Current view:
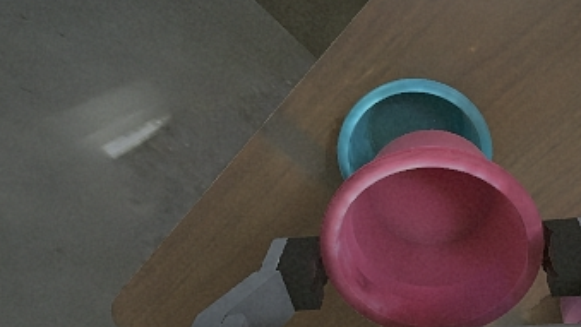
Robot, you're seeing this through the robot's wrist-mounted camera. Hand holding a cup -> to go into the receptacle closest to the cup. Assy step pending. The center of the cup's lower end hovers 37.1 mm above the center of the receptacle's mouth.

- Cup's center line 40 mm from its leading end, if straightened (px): (430,244)
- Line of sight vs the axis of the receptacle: 22.1°
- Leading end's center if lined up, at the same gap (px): (411,192)
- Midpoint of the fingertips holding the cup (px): (429,241)
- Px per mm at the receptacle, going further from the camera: 1.9
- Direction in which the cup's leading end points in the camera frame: [0.06, -0.46, 0.89]
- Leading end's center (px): (429,190)
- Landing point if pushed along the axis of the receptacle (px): (429,156)

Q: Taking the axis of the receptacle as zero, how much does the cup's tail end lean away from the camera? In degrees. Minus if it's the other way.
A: 0.0

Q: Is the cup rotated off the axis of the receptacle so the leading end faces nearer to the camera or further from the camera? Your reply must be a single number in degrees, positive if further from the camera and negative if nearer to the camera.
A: 0.0
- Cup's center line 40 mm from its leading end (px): (430,244)
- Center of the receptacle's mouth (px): (413,158)

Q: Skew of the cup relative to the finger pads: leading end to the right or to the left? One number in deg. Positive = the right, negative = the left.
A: -0.3
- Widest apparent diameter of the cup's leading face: 129 px
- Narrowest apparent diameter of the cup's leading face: 115 px

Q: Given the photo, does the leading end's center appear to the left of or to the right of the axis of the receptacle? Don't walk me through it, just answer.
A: Right

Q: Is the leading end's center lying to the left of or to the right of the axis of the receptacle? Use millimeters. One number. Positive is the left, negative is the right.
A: -7.5
